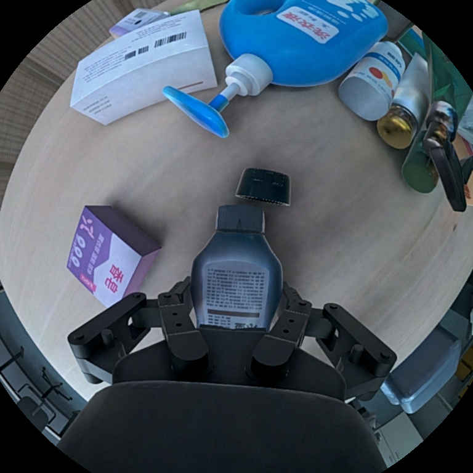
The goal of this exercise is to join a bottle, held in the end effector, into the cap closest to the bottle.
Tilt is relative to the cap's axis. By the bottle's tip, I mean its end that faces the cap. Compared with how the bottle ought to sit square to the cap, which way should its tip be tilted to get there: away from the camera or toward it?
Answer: Toward it

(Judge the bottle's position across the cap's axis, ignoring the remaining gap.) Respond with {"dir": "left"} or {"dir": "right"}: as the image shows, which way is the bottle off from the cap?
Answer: {"dir": "left"}

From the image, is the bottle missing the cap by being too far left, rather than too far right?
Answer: Yes

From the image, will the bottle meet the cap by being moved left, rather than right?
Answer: No

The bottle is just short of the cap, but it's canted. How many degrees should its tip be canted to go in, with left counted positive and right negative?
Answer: -6.6°
